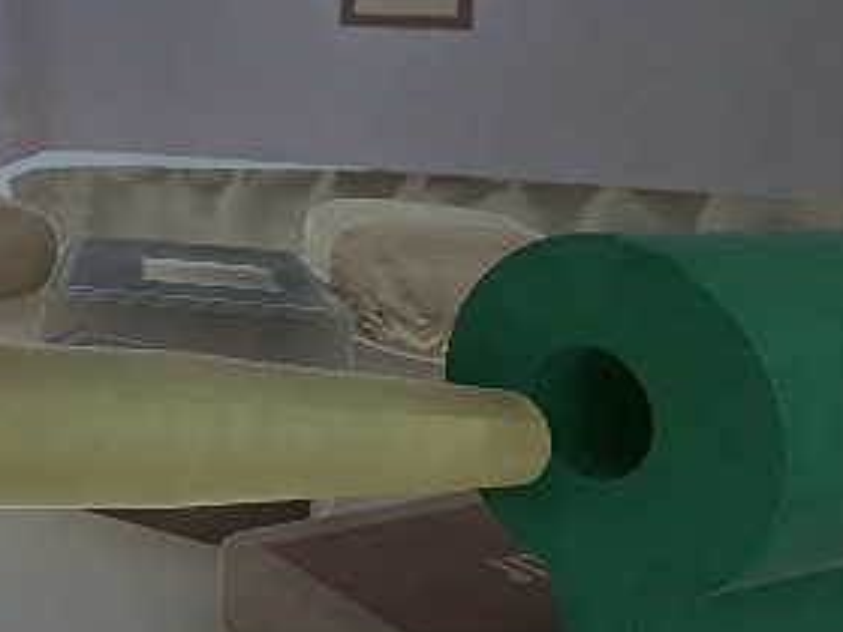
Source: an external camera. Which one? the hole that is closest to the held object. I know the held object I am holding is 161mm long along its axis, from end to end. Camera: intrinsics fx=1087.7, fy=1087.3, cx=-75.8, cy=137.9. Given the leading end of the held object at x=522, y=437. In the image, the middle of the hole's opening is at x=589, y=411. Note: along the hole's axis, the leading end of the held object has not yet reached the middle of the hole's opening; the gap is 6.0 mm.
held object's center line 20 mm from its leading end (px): x=312, y=433
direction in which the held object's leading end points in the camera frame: [0.95, 0.10, 0.31]
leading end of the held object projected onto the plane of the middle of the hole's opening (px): x=574, y=431
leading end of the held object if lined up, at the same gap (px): x=537, y=417
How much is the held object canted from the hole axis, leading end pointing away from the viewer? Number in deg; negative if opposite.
-3
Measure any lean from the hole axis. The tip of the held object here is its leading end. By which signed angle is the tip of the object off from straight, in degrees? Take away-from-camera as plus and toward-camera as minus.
-3°
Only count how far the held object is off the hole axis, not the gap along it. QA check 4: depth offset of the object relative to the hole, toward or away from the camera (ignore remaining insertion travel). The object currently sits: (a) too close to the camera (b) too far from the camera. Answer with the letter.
b
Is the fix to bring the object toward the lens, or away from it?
Toward the lens, 2 mm.
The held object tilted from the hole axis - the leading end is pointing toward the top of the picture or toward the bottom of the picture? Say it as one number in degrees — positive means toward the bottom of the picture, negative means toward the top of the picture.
6
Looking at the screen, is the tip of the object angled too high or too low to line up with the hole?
Too low
